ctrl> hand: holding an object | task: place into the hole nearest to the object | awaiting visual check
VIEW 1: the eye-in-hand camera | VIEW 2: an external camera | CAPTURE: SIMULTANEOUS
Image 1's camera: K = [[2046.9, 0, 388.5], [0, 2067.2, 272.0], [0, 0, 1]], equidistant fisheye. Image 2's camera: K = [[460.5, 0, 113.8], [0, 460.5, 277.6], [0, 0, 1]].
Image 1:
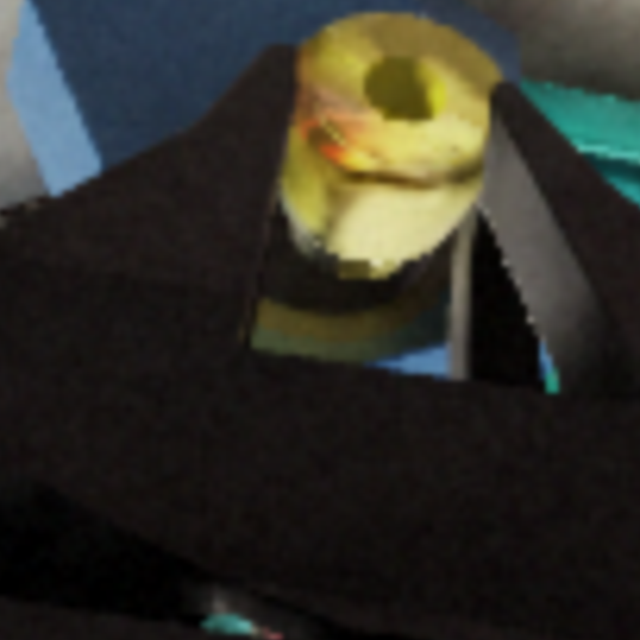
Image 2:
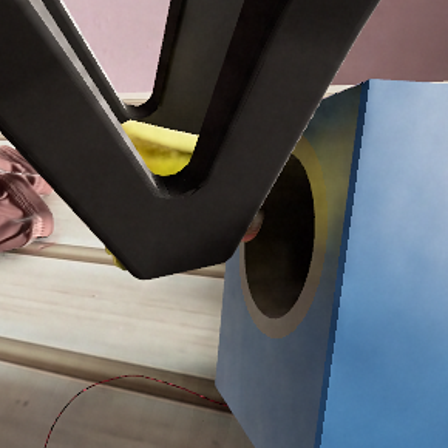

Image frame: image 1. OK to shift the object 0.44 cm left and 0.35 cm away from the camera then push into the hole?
Yes. It's already straight, so go ahead.
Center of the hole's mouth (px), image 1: [316, 209]
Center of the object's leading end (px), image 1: [352, 228]
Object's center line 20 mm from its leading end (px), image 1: [399, 108]
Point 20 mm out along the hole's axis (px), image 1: [363, 93]
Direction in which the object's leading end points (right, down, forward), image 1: [-0.24, 0.57, 0.79]
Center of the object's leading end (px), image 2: [251, 201]
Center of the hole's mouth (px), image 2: [273, 237]
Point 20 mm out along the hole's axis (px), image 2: [150, 232]
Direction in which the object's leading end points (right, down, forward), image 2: [1.00, 0.01, 0.07]
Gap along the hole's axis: 0.39 cm
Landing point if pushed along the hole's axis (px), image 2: [274, 202]
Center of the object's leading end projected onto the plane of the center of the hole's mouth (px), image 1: [343, 249]
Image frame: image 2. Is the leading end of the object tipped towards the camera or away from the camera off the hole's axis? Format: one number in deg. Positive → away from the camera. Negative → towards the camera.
1
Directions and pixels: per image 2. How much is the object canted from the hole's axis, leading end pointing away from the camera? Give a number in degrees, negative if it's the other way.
1
